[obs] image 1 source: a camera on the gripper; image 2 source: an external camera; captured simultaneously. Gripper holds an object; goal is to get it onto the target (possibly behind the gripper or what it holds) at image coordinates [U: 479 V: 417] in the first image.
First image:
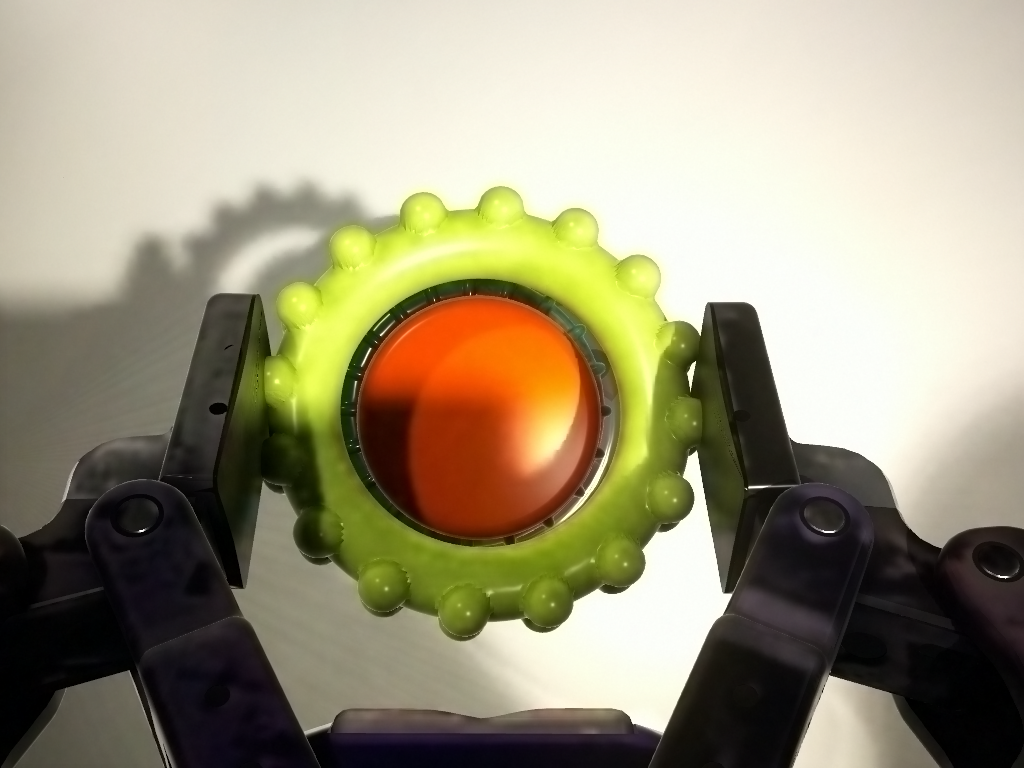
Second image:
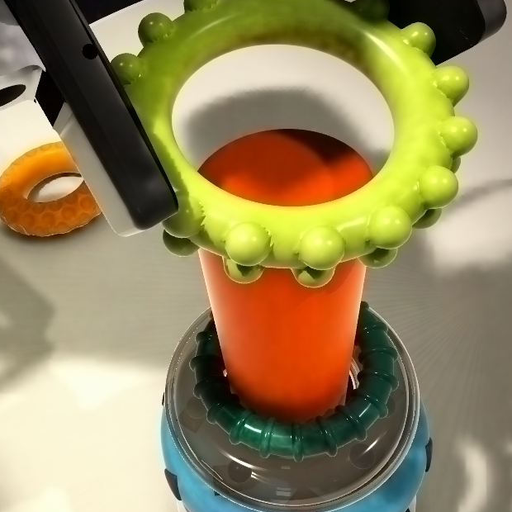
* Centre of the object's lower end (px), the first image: [480, 420]
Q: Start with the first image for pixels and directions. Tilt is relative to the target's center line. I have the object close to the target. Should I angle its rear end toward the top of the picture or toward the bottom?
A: Bottom
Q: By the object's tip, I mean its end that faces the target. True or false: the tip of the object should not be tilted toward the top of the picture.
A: False
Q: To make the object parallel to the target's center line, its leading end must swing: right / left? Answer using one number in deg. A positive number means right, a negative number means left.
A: 0.7
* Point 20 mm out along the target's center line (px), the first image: [481, 420]
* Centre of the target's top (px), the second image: [279, 180]
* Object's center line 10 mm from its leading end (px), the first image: [482, 404]
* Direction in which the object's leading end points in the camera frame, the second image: [0.01, 0.43, 0.90]
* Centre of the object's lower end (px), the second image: [277, 142]
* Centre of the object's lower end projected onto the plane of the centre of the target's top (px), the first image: [479, 418]
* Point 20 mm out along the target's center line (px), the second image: [276, 100]
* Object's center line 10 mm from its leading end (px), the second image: [284, 107]
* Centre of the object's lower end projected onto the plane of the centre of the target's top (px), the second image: [279, 180]
